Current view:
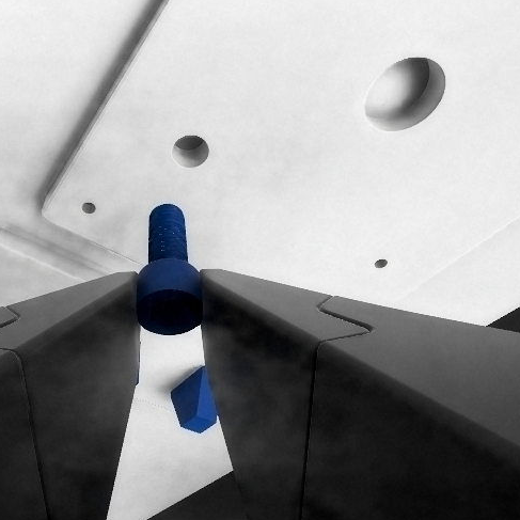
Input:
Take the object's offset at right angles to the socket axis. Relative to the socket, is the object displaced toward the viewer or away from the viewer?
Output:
Away from the viewer
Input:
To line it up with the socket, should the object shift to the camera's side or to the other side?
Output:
the camera's side
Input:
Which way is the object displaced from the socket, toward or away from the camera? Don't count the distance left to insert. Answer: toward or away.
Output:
away
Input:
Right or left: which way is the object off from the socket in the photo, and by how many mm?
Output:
Left, 6 mm
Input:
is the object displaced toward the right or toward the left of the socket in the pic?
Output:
toward the left
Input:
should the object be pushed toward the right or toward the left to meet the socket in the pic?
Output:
toward the right
